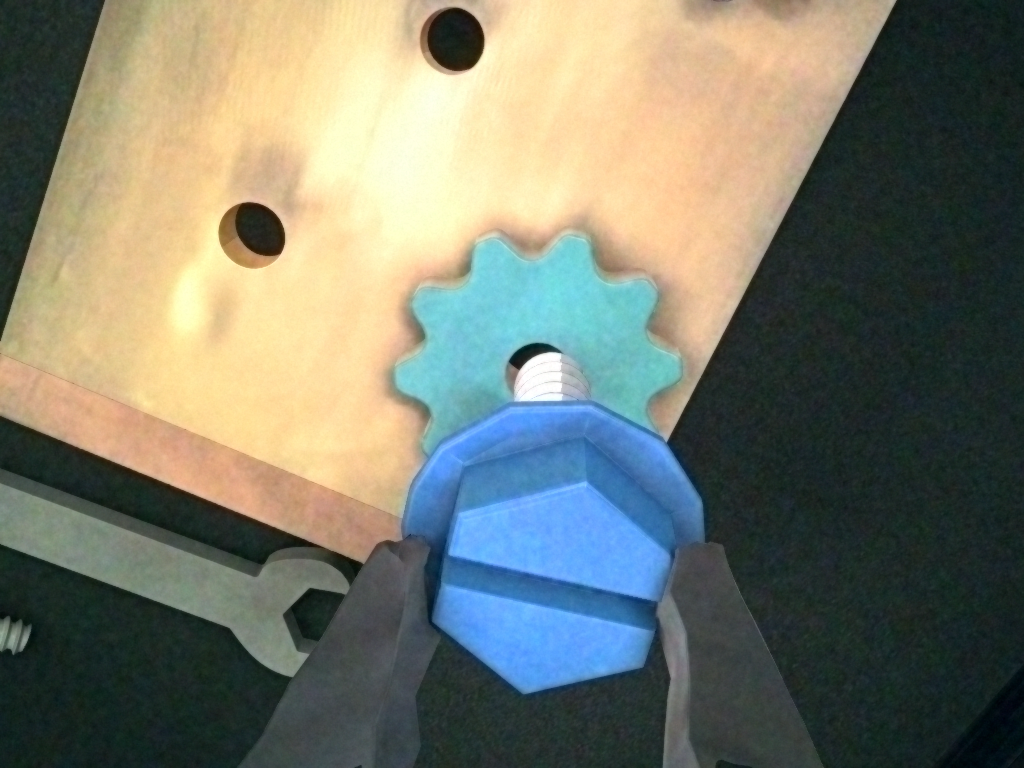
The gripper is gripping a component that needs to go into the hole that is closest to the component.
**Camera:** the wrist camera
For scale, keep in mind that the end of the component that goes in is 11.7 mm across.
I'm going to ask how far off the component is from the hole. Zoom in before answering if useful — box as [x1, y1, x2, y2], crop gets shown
[340, 100, 740, 500]
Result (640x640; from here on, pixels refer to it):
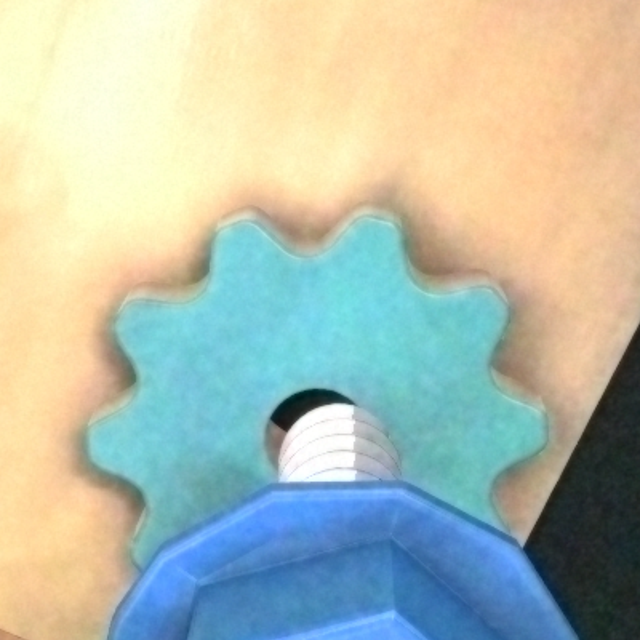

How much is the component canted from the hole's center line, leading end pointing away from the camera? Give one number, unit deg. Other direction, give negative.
-4

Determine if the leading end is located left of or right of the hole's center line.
right

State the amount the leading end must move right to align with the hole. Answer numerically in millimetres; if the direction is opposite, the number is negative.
-2.0

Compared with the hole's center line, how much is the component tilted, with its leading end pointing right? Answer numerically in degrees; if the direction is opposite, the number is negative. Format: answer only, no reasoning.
0

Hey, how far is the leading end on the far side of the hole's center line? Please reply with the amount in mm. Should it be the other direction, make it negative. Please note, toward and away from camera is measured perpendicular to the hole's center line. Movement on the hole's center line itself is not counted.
-9.2

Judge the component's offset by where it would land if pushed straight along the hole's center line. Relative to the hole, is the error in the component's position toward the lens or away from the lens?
Toward the lens

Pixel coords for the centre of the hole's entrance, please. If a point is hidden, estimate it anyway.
(317, 439)

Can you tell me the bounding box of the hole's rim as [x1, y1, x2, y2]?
[266, 390, 369, 487]

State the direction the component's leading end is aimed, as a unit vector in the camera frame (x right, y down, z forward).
[0.03, -0.38, 0.92]

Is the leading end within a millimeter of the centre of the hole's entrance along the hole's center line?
no

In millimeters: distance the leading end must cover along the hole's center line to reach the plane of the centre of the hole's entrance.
32.9 mm

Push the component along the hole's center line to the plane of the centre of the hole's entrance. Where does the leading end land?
(336, 363)

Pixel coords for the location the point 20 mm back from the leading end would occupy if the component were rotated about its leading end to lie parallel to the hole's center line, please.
(336, 523)
